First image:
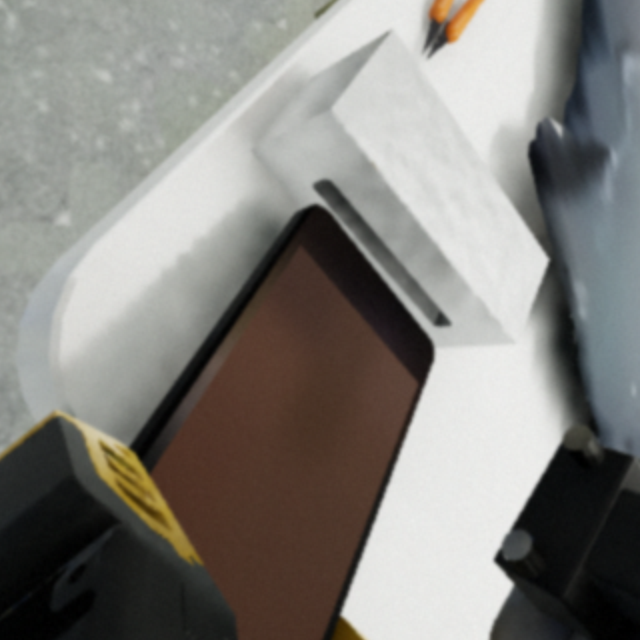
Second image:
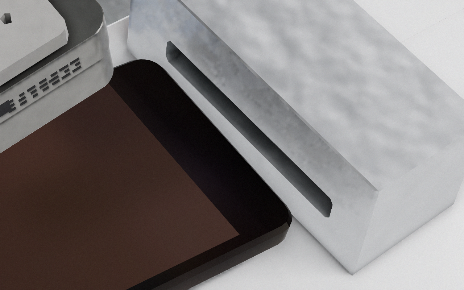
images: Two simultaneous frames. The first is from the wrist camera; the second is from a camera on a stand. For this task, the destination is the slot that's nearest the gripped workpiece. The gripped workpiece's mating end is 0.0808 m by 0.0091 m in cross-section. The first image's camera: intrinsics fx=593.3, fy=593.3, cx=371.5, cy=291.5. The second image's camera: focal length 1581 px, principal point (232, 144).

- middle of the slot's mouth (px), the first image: (387, 259)
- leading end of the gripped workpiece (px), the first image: (376, 279)
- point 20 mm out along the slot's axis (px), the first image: (364, 299)
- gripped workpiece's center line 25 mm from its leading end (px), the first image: (351, 328)
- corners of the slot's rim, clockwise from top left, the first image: (309, 184), (328, 177), (454, 326), (435, 327)
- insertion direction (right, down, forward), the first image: [0.42, -0.75, 0.51]
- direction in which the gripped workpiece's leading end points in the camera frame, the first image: [0.35, -0.69, 0.64]
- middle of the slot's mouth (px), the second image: (246, 127)
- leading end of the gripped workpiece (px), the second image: (221, 141)
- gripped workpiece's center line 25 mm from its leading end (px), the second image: (160, 168)
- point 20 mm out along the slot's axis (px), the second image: (198, 156)
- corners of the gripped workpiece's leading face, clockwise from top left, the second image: (157, 57), (296, 211), (289, 229), (152, 76)
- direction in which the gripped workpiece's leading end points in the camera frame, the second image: [0.76, -0.34, 0.55]
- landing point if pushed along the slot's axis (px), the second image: (245, 126)
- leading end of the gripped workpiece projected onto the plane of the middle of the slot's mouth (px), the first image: (387, 259)
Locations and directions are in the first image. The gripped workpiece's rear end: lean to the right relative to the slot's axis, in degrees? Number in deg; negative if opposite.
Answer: 2
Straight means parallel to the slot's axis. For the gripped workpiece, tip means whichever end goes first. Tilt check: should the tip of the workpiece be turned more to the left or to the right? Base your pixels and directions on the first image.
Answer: right
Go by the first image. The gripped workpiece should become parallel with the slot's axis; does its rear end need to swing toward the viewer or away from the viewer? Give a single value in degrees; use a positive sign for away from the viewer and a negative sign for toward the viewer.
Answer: 9
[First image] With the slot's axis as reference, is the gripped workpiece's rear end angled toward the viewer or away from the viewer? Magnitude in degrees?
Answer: 9° toward
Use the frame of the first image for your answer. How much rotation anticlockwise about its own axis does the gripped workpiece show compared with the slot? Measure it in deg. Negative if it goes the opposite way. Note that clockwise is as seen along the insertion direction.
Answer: 0
